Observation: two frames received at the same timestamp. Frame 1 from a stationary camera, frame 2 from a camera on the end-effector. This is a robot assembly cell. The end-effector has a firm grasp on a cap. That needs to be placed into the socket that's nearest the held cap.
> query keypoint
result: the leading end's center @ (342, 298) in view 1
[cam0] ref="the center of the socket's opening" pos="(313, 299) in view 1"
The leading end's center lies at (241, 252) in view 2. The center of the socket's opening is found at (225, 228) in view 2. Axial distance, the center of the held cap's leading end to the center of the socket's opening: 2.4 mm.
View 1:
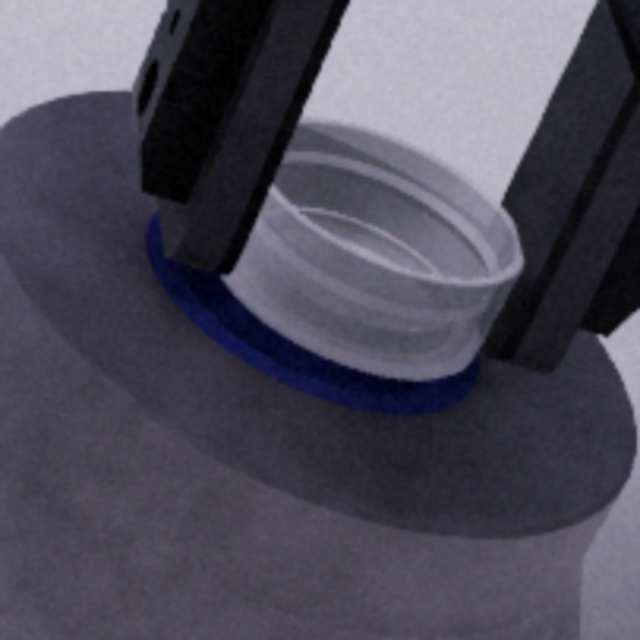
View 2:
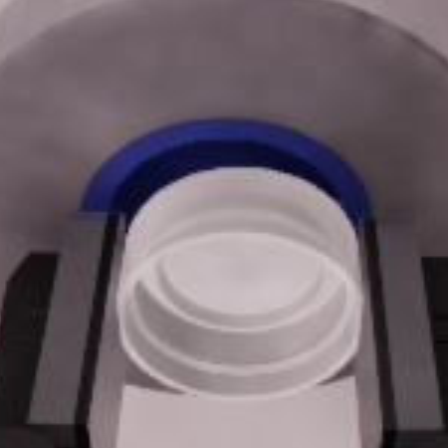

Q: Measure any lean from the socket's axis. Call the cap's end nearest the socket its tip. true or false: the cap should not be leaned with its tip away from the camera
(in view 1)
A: false
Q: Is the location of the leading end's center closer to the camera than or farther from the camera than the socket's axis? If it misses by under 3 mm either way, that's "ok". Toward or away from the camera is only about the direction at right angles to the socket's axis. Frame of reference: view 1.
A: ok
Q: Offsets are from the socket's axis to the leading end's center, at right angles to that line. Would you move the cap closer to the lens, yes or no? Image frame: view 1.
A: No
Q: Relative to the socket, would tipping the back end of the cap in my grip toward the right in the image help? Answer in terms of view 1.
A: Yes
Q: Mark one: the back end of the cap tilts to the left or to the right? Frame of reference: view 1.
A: left
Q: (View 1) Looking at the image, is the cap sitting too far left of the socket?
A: No
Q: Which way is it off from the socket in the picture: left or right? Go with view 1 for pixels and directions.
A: Right
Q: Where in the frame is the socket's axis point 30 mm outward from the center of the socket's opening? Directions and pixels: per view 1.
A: (428, 77)
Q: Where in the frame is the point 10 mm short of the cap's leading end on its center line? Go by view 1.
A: (378, 222)
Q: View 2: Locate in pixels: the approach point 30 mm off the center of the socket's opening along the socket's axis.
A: (225, 409)
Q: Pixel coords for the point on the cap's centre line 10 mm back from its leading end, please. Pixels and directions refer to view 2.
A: (240, 306)
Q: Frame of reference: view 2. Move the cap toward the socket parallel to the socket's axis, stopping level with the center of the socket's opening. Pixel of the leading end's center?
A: (241, 239)
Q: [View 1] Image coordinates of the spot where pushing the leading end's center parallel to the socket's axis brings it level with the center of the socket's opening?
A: (333, 316)
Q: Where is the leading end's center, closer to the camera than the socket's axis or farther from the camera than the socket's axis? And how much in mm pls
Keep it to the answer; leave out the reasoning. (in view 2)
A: 2.1 mm farther
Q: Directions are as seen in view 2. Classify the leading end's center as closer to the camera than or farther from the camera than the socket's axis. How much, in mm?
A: 2.1 mm farther
